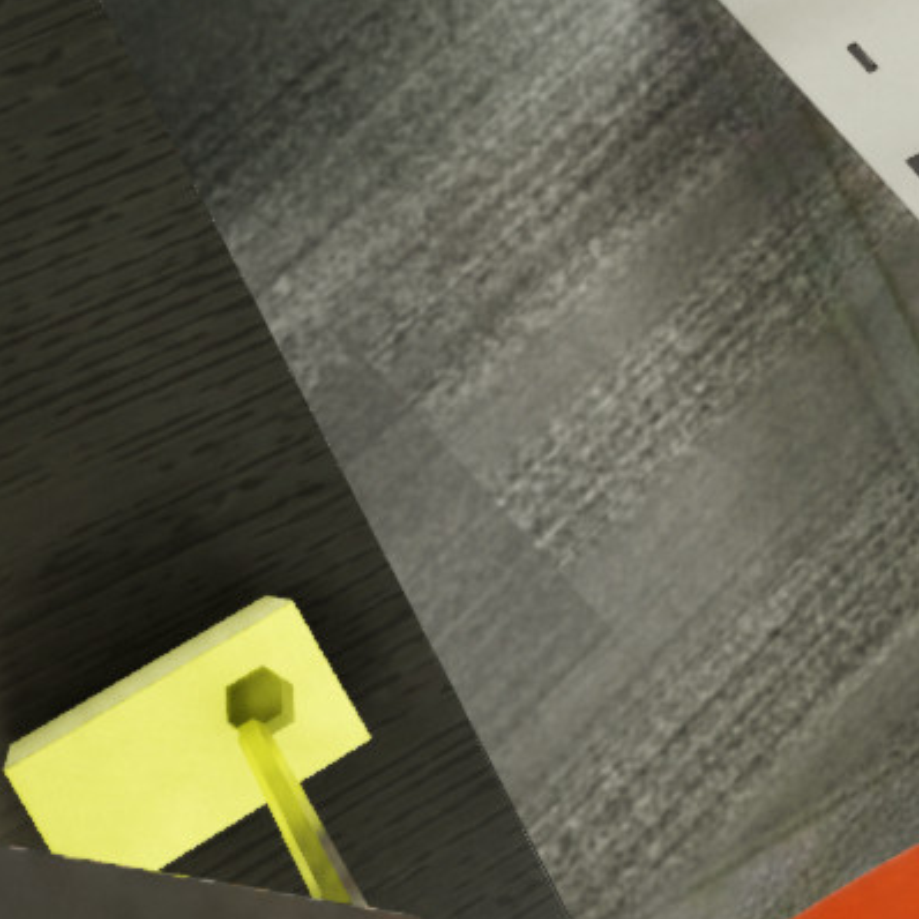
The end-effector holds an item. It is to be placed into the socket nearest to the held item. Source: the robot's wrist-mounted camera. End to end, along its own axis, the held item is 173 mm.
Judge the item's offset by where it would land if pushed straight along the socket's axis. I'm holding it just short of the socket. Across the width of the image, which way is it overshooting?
To the left.

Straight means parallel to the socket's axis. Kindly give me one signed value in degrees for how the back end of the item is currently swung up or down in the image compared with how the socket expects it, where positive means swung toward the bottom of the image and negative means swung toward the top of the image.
+6°

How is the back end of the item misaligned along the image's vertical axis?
Tilted down

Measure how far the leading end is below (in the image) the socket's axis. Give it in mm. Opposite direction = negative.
4.0

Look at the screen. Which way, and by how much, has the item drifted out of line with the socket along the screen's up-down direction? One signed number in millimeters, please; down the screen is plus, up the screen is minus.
+4.0 mm

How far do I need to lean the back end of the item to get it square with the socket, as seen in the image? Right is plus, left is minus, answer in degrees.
-4°

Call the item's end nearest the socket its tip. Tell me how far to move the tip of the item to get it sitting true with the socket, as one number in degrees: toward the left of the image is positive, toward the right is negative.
-4°

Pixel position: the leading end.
(251, 733)

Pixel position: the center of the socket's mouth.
(260, 704)

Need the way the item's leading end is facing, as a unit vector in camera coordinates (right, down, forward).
[-0.31, -0.03, 0.95]

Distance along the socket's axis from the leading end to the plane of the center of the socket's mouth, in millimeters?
Hard to tell when looking along the axis: roughly 0 to 22 mm. A look from the side would help.

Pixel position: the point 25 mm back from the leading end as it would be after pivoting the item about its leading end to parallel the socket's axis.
(269, 749)

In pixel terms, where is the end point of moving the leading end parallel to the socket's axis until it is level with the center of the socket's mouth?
(251, 733)

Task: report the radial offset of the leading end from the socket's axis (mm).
4.2
